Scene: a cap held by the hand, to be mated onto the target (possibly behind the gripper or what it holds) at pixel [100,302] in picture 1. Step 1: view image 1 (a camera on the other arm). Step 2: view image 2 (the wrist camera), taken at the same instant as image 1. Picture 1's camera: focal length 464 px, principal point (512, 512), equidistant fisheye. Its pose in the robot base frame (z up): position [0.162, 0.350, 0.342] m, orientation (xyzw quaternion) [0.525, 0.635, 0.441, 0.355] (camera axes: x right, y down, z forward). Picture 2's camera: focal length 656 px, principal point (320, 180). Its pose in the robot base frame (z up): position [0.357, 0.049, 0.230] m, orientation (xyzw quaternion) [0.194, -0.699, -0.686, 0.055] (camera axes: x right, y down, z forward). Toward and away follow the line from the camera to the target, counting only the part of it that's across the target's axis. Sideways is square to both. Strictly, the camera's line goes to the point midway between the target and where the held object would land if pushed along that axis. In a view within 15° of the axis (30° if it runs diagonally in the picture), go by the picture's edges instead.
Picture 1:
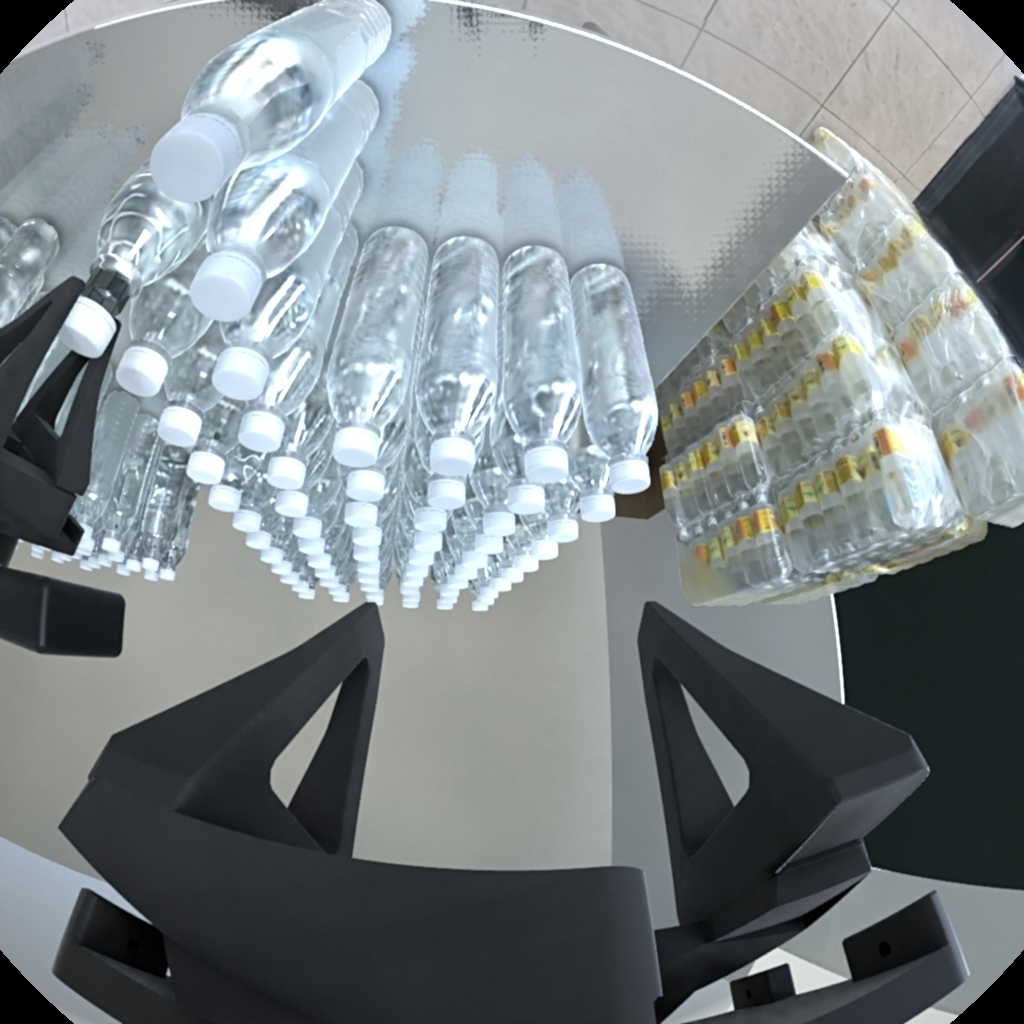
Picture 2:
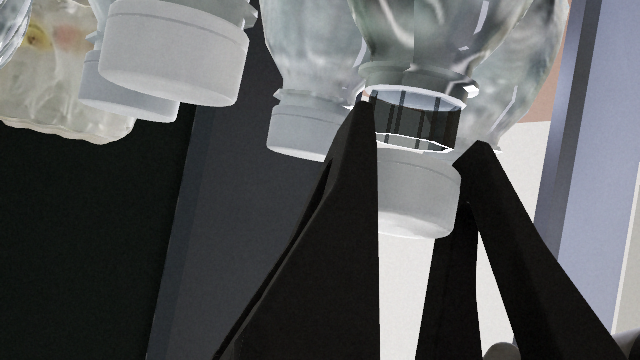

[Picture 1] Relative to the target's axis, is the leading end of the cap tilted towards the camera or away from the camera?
towards
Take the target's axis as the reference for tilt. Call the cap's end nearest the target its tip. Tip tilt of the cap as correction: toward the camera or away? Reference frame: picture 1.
As correction, the tip should be tilted 12° away from the camera.
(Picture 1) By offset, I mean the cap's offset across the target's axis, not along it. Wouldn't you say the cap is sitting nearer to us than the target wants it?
No
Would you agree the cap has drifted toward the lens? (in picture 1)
No
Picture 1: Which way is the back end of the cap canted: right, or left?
It's canted left.
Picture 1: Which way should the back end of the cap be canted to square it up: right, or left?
It should be canted right.
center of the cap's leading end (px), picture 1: (92, 314)
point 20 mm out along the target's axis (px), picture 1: (80, 337)
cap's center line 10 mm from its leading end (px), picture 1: (80, 333)
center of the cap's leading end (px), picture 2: (402, 168)
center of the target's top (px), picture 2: (406, 142)
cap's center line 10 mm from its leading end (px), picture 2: (395, 207)
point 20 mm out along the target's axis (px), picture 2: (391, 222)
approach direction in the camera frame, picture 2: [0.19, -0.98, 0.05]
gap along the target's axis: 0.0066 m
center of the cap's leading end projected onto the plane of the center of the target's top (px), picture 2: (407, 142)
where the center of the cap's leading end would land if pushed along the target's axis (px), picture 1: (98, 303)
